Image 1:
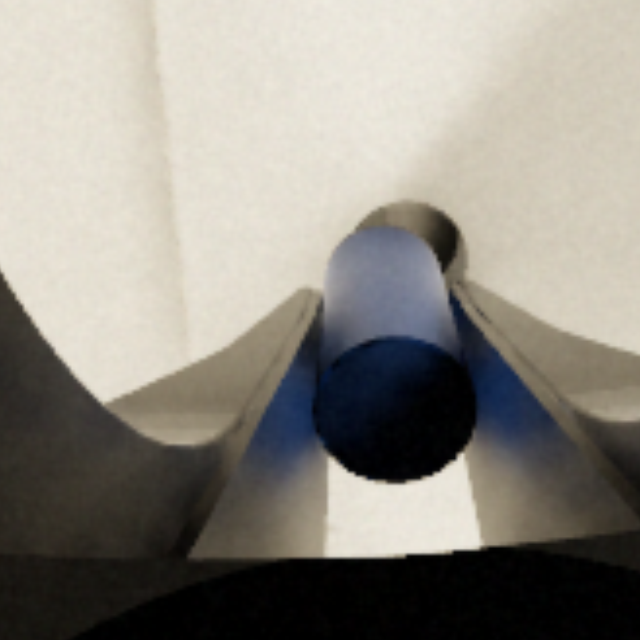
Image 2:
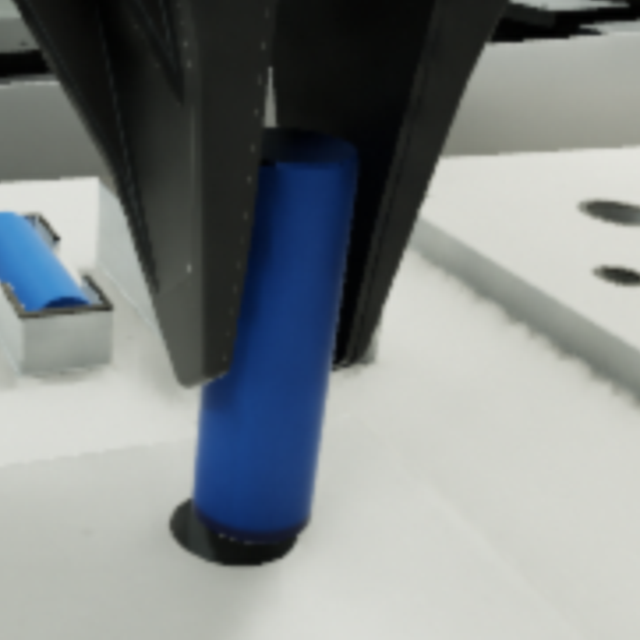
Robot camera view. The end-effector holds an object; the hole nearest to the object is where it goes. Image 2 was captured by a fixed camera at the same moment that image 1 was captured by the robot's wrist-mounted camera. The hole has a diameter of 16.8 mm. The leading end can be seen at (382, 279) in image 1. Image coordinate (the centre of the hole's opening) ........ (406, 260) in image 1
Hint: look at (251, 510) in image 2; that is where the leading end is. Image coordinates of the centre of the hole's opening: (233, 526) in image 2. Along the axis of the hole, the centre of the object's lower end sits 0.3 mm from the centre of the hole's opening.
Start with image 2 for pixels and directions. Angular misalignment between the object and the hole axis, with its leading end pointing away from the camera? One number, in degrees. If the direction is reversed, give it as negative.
0
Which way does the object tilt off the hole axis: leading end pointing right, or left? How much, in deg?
0°
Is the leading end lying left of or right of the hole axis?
Right
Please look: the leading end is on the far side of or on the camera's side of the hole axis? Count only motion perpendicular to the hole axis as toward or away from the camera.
Far side
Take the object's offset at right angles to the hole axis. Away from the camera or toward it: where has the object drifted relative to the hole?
Away from it
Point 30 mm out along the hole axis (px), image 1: (418, 325)
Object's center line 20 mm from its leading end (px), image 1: (386, 321)
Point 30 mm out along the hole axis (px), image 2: (254, 318)
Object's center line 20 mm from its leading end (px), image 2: (265, 378)
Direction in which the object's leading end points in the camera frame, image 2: [-0.06, 0.89, 0.46]
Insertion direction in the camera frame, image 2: [-0.06, 0.89, 0.46]
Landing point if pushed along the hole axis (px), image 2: (250, 512)
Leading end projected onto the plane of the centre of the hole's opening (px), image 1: (382, 278)
